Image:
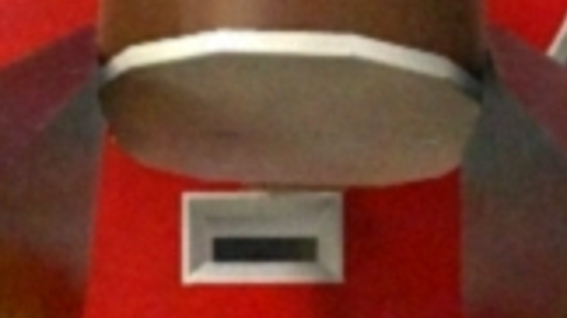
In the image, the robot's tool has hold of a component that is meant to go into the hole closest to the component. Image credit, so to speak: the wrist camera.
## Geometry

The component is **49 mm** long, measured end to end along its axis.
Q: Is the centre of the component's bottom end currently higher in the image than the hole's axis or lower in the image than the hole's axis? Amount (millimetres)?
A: higher, 4.5 mm
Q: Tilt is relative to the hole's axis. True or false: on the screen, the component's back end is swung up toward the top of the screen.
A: True
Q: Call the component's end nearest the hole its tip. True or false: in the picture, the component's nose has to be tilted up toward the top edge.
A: True
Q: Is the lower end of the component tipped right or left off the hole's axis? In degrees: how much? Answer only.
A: right, 1°
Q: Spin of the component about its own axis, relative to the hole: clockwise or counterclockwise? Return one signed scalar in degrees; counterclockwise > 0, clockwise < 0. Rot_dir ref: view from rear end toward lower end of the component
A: -3
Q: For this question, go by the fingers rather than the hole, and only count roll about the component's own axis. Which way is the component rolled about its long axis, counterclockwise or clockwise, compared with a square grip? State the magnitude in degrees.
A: counterclockwise, 1°
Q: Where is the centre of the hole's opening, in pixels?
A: (262, 236)
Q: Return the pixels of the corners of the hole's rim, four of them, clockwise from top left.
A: (194, 204), (330, 202), (330, 269), (194, 271)
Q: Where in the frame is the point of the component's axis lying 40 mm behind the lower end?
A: (290, 39)
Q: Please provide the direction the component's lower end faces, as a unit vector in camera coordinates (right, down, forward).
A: [0.01, 0.29, 0.96]
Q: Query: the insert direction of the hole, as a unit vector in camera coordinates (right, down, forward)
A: [-0.01, 0.19, 0.98]
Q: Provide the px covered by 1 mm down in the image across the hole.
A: 11.4
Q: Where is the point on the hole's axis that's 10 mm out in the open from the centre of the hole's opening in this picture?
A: (260, 222)
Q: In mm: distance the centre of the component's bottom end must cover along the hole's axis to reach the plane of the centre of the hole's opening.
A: Can't tell exactly from nearly end-on: roughly 0 to 6 mm. A look from the side would help.
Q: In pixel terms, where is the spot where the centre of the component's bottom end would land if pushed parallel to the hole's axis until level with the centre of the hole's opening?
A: (297, 186)
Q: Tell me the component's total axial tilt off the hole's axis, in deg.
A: 6°
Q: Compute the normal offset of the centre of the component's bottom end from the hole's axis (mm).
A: 5.4 mm
